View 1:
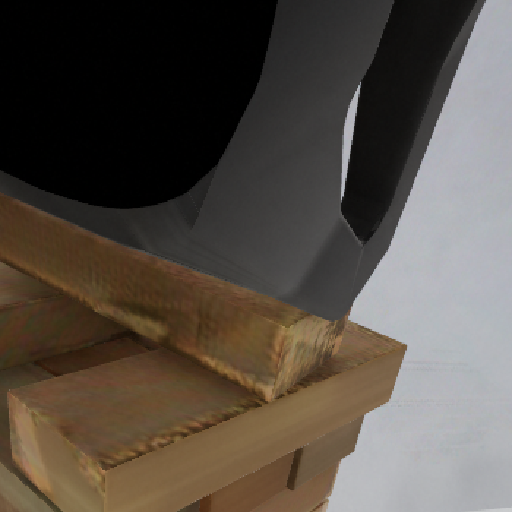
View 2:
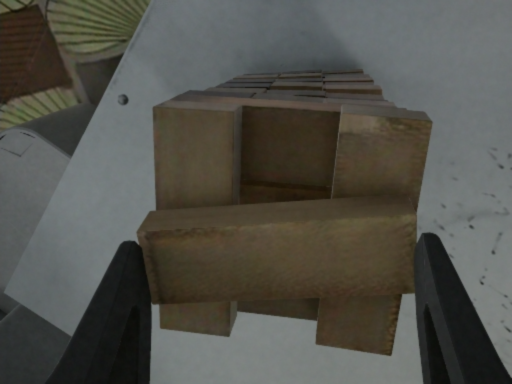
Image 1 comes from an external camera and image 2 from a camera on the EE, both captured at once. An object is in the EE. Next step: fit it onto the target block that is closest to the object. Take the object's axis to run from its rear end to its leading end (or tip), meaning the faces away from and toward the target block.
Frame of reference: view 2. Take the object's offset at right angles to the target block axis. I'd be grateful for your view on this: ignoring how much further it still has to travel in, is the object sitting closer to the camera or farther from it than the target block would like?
closer
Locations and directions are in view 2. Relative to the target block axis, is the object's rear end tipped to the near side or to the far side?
Far side
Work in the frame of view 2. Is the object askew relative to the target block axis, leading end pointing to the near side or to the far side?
Near side
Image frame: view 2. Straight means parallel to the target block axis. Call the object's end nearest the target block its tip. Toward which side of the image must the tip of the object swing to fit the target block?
Right
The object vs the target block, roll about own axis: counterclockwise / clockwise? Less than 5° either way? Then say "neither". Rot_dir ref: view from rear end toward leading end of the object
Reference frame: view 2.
Counterclockwise
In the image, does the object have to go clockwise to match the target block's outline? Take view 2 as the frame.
Yes.
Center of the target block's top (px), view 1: (130, 374)
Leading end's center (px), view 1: (142, 296)
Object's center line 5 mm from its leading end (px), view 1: (145, 270)
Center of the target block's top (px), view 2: (283, 222)
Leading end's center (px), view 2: (278, 239)
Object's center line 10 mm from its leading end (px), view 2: (276, 257)
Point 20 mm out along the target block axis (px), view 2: (275, 251)
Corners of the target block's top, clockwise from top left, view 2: (239, 183), (331, 190), (325, 260), (238, 251)
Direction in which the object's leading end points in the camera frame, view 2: [0.09, -0.38, 0.92]
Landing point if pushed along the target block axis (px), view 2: (283, 217)
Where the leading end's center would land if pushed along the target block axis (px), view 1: (136, 373)
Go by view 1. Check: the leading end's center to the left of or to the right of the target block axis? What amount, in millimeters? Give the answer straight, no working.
1 mm right
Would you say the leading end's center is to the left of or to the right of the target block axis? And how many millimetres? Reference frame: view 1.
1 mm right
